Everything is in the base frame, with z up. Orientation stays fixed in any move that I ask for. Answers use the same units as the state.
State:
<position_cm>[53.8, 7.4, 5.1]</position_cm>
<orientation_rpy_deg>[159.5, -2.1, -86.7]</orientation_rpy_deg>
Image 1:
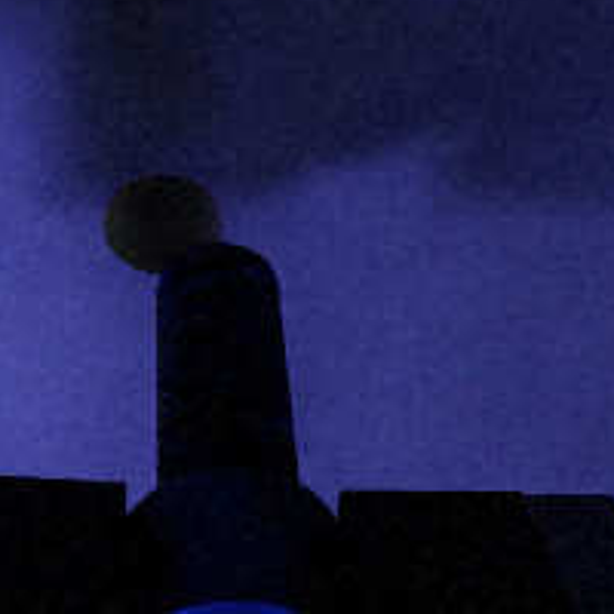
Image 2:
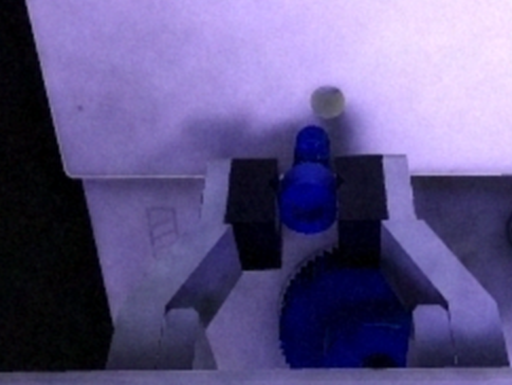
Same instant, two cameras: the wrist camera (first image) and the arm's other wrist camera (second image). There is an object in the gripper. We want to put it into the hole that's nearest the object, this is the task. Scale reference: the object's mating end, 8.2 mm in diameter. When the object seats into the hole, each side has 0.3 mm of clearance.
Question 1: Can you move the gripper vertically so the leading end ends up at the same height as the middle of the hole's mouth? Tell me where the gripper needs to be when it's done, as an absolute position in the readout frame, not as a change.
[53.8, 7.4, 4.0]
